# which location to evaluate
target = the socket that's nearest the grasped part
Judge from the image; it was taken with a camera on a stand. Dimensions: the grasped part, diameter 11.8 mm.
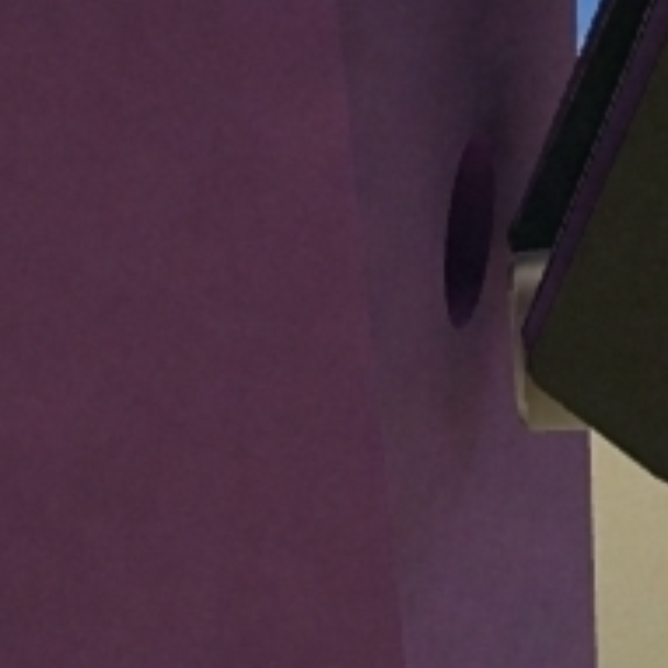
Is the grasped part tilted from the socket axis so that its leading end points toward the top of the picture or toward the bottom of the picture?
Down
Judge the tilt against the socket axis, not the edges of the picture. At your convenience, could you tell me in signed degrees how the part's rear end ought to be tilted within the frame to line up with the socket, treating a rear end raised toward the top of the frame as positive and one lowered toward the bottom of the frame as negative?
-11°
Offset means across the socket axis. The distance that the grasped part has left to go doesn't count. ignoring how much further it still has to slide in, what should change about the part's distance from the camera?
make it closer
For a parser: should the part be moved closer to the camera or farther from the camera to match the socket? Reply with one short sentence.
It should be moved closer to the camera.
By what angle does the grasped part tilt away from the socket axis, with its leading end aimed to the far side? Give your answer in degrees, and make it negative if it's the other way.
-9
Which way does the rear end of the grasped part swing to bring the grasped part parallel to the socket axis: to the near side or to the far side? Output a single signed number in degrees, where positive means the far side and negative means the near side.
-9
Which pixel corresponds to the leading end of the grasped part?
[515, 341]
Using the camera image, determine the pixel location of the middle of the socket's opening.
[470, 229]
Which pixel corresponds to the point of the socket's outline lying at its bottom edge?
[458, 330]
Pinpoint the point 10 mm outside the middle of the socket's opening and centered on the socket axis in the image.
[626, 246]
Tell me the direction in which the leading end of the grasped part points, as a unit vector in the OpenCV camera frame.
[-0.97, 0.08, 0.24]
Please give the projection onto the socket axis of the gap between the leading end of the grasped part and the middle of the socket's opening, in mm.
3
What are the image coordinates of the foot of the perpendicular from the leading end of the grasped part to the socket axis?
[517, 234]
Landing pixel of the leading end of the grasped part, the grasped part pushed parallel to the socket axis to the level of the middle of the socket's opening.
[468, 335]
